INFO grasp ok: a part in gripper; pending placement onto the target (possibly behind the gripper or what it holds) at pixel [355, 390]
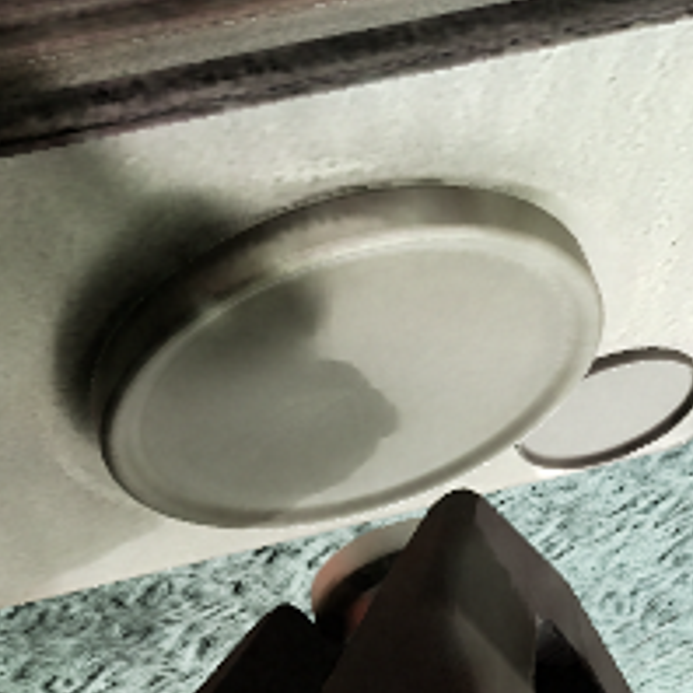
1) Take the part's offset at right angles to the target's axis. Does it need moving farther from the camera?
No.

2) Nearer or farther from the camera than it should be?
farther
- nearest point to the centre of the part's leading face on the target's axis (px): (412, 558)
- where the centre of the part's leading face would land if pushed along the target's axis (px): (350, 408)
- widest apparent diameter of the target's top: 526 px
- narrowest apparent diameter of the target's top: 267 px
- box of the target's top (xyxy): [100, 222, 602, 525]
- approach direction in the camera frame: [-0.27, -0.85, 0.45]
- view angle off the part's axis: 57 degrees

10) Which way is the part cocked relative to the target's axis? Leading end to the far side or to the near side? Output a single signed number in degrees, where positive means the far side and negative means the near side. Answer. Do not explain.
8

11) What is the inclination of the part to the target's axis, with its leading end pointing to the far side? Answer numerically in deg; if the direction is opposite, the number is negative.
8

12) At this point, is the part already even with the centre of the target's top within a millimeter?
no

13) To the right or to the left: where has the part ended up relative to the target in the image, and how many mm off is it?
To the left, 1 mm

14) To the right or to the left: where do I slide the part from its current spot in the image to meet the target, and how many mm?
To the right, 1 mm
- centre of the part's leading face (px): (405, 574)
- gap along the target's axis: 17 mm

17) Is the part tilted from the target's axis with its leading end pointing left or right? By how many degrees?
1 degree right
